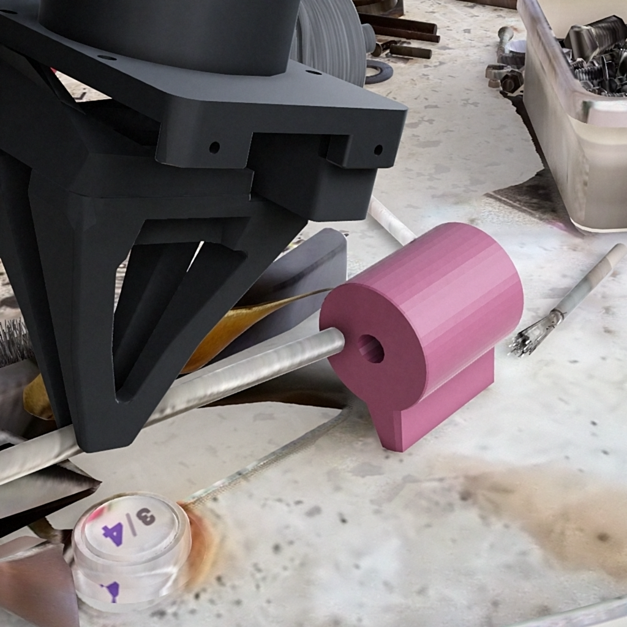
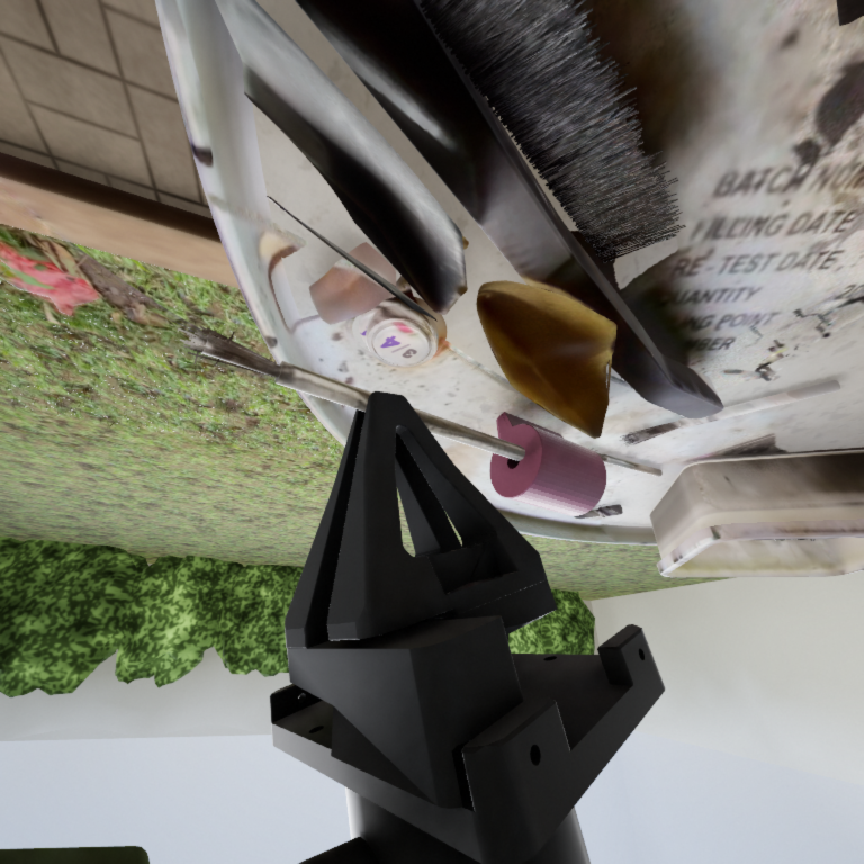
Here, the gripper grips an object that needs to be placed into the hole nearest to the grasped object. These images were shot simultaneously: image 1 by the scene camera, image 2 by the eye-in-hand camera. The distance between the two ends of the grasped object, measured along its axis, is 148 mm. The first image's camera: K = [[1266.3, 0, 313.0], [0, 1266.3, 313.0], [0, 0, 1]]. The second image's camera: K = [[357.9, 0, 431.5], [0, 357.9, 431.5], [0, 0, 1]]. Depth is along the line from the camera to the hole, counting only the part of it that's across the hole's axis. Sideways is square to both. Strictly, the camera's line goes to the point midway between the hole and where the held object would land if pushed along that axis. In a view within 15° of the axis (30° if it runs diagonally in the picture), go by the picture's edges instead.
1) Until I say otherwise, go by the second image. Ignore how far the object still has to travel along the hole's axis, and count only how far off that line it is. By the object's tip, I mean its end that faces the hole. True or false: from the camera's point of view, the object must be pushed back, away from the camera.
True
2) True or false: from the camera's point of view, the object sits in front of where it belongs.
True
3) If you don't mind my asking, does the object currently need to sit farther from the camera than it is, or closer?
farther
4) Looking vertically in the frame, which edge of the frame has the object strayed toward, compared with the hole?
The top edge
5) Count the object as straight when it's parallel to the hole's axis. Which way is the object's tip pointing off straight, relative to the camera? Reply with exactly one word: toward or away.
away
